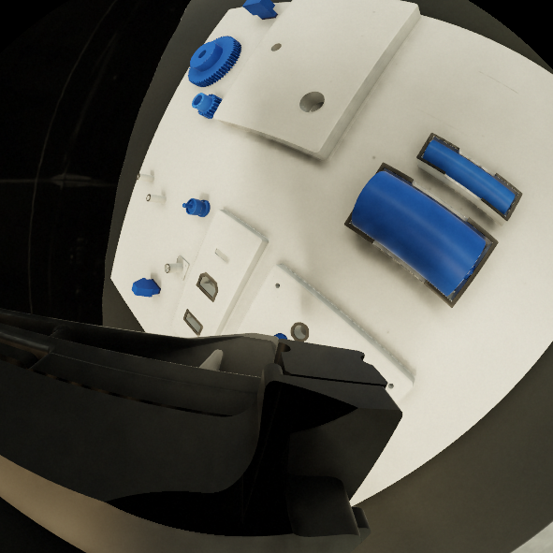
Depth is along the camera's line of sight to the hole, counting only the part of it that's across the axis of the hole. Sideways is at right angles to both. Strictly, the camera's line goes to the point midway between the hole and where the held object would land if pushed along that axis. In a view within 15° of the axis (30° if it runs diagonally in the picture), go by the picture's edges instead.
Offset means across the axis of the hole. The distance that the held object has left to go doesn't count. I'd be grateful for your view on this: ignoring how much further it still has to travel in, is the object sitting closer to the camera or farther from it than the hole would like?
closer
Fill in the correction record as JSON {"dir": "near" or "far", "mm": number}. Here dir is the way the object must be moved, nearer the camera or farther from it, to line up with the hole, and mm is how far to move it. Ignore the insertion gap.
{"dir": "far", "mm": 3.0}
